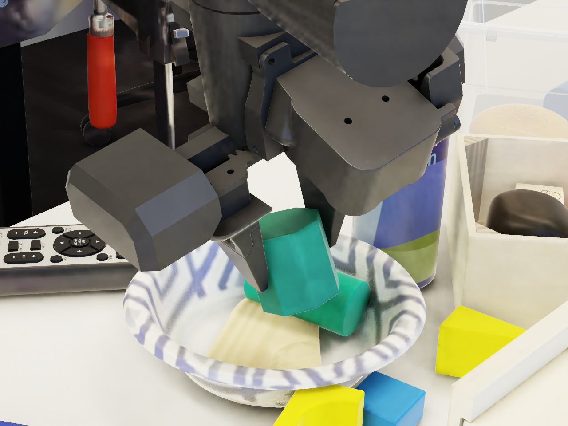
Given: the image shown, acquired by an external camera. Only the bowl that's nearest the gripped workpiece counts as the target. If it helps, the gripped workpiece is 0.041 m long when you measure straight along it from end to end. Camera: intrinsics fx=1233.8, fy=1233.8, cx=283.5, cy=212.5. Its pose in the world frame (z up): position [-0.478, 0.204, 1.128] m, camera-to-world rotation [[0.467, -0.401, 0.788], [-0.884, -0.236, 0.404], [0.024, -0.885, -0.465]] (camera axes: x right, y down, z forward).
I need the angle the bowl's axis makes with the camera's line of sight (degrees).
59

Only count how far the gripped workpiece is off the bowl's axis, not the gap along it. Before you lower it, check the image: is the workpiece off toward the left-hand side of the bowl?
No

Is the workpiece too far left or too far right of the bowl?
right

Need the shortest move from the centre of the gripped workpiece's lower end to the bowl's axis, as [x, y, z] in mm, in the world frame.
[9.6, 18.8, 0.0]

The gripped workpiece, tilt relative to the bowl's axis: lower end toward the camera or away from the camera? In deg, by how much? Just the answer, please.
7° toward

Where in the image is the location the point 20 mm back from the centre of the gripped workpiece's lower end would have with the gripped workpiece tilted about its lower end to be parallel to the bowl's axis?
(303, 261)

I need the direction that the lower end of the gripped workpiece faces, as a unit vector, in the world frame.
[0.04, -0.33, -0.94]

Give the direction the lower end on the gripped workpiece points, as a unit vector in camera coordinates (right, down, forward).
[0.29, 0.90, 0.34]

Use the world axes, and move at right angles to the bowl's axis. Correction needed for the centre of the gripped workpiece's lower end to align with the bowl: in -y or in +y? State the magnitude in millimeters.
19 mm +y

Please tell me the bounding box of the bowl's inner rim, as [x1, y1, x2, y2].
[146, 232, 405, 368]

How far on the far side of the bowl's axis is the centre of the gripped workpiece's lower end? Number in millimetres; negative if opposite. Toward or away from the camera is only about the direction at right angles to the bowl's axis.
-17

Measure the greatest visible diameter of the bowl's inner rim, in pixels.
259

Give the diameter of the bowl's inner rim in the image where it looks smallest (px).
135

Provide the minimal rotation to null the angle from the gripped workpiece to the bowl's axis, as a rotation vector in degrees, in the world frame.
[19, 2, 0]

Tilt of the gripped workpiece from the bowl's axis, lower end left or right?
right

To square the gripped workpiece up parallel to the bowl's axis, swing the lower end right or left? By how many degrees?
18° left

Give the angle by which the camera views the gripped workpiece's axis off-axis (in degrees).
66

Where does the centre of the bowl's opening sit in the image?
(276, 293)

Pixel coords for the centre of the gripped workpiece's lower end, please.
(301, 296)
